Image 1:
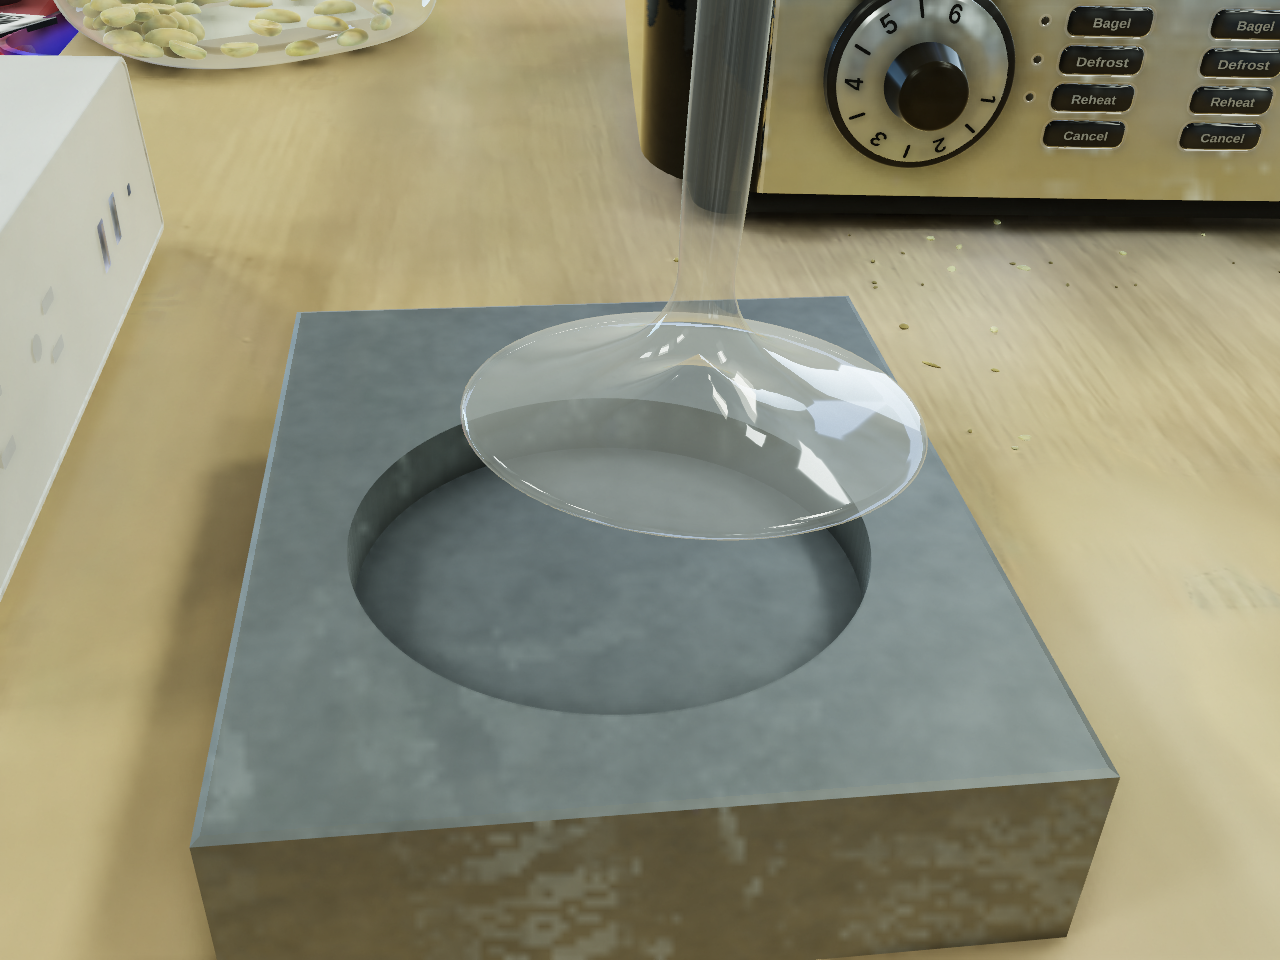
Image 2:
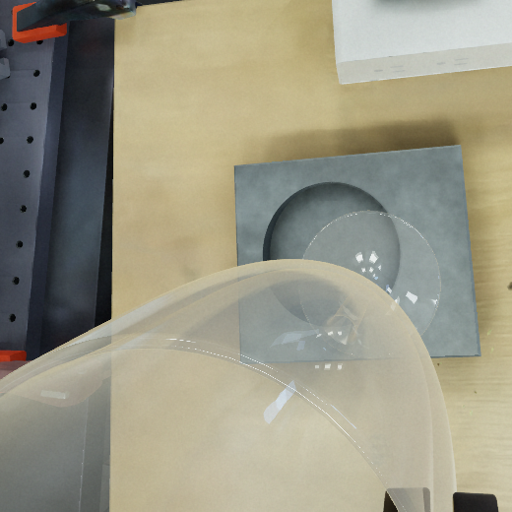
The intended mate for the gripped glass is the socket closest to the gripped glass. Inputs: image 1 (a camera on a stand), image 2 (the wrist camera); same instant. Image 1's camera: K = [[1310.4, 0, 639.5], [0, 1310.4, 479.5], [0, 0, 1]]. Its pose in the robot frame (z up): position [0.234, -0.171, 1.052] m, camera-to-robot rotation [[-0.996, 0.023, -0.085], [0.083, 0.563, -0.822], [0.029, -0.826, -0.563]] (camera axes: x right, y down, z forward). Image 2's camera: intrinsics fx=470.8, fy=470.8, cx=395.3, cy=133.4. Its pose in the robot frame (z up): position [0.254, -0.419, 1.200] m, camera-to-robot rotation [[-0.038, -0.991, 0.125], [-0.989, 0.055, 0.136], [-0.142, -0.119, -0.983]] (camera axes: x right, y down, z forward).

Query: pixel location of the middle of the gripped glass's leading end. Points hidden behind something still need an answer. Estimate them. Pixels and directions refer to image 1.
(693, 415)

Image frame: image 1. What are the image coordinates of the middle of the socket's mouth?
(610, 530)

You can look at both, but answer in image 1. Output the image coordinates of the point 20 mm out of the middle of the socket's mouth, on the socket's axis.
(612, 424)

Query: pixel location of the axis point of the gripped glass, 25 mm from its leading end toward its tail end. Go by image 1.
(705, 280)

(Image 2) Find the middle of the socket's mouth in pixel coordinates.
(330, 253)

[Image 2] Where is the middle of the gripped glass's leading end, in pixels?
(368, 282)

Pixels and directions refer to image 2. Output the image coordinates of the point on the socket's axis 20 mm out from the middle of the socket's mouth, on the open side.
(319, 258)

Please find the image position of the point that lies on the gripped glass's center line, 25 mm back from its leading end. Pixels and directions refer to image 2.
(362, 293)

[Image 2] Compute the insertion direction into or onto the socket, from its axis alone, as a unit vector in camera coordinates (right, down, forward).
[0.14, 0.12, 0.98]

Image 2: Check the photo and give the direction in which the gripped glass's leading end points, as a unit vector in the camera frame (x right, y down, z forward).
[0.08, 0.09, 0.99]

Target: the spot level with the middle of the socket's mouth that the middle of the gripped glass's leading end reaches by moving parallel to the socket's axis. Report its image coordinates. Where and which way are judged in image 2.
(371, 280)

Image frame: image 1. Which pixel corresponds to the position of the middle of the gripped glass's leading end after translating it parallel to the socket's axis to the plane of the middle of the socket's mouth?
(691, 447)

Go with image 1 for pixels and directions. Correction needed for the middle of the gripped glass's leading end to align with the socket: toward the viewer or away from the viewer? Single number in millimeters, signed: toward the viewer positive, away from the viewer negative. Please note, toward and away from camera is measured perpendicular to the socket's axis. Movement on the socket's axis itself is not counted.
25.6

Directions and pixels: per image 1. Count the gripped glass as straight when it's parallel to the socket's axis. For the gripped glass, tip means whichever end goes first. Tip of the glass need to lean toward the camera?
No

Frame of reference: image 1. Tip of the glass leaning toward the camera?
Yes

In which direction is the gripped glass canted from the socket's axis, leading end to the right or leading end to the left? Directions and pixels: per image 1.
left

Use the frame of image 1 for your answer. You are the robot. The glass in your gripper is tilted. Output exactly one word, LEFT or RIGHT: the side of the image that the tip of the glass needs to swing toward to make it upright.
RIGHT

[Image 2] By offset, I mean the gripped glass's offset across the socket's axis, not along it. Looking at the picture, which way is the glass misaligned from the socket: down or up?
Down

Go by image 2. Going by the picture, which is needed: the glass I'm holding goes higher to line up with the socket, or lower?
higher
